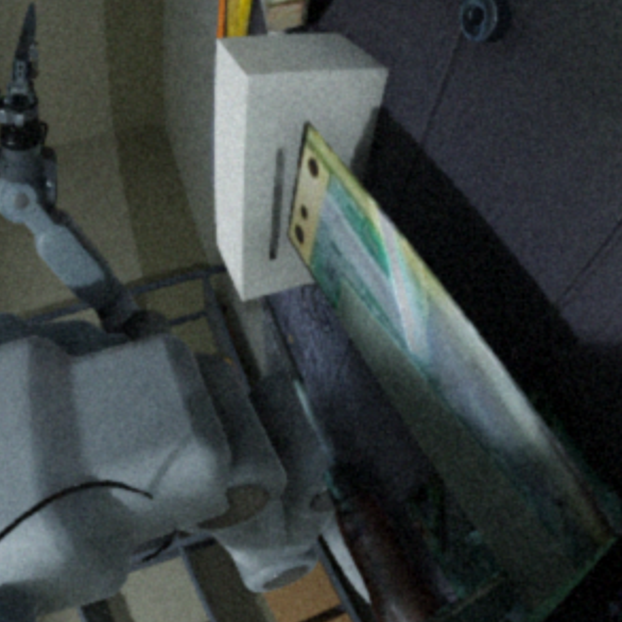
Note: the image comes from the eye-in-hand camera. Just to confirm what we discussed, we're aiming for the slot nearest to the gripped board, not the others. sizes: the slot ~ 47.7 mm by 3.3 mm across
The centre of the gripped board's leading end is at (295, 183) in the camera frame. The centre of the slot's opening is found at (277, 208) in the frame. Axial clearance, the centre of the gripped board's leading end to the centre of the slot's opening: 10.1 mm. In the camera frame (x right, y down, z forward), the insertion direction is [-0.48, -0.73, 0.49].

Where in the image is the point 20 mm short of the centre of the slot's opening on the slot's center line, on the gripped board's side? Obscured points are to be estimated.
(299, 246)
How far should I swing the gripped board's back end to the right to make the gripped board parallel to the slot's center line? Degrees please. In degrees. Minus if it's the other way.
-1
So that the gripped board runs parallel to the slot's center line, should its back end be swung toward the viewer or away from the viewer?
toward
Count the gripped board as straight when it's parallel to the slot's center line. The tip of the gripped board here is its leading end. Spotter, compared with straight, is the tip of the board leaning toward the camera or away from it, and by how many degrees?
Toward the camera, 6°
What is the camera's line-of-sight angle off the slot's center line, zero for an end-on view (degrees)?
43
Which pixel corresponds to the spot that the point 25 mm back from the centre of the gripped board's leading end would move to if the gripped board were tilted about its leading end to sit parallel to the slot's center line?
(330, 234)
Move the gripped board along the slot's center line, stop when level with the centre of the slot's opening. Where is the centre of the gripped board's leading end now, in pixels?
(283, 165)
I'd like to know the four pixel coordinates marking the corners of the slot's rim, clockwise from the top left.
(277, 148), (287, 146), (277, 258), (269, 260)
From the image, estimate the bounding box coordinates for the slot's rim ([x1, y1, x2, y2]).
[269, 146, 287, 260]
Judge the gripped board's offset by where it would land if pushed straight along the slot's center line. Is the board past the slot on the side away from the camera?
No
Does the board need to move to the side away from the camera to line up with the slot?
Yes
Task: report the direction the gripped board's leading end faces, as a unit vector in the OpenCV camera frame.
[-0.52, -0.76, 0.40]
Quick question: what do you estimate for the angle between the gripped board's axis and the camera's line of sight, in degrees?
48
